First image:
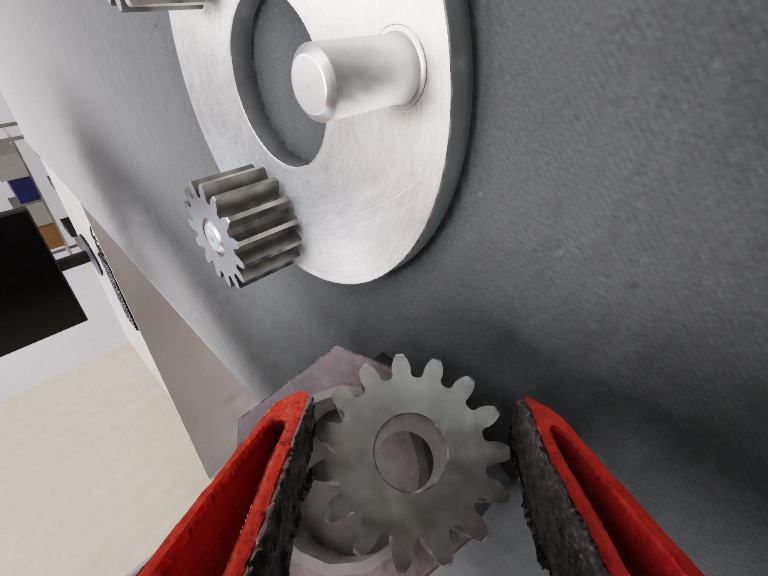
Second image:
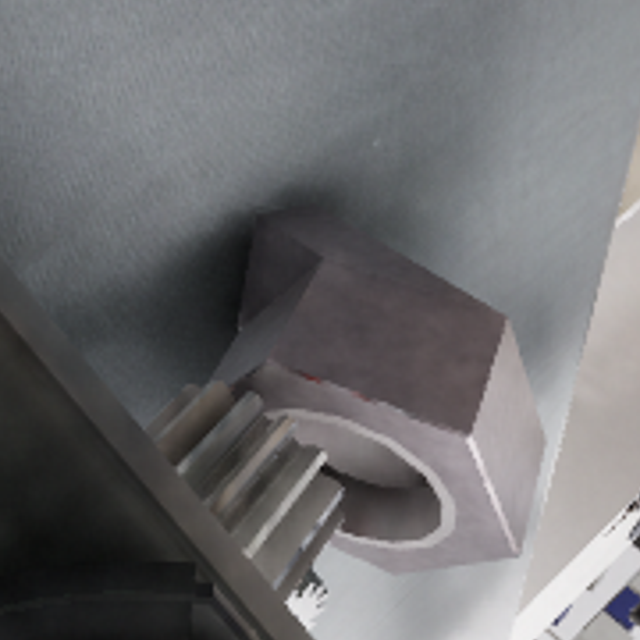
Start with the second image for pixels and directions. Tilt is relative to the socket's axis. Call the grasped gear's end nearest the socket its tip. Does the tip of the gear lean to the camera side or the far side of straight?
It leans to the far side, by 4.6°.
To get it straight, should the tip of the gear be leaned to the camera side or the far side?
Lean it 4.6° to the camera side.
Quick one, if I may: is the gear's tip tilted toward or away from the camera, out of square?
Away
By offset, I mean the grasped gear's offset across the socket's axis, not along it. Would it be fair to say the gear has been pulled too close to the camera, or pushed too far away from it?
pulled
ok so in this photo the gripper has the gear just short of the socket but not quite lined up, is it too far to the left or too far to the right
too far to the left
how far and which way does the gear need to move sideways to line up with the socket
18.0 mm right
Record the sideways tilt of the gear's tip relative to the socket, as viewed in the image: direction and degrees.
Right, 10.7°
